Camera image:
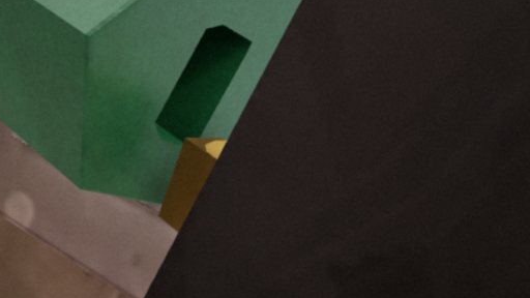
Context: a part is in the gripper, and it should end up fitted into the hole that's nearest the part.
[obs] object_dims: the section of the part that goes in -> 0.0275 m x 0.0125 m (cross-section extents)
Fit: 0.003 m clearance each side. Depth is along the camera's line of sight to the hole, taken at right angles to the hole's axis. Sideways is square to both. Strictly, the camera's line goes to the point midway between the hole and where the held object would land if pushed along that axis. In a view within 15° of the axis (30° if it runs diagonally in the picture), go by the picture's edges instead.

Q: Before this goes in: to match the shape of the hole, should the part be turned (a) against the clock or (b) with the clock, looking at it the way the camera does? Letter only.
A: b
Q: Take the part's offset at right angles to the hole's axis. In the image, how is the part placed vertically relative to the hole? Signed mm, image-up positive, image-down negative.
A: -20.6 mm
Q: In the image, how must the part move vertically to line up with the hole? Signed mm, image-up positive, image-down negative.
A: +20.6 mm
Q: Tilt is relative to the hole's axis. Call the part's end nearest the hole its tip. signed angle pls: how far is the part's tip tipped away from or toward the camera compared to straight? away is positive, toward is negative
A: +1.6°
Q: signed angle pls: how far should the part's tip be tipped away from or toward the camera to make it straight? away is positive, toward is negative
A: -1.6°
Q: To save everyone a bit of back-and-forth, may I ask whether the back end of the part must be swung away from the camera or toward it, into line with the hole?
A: Away
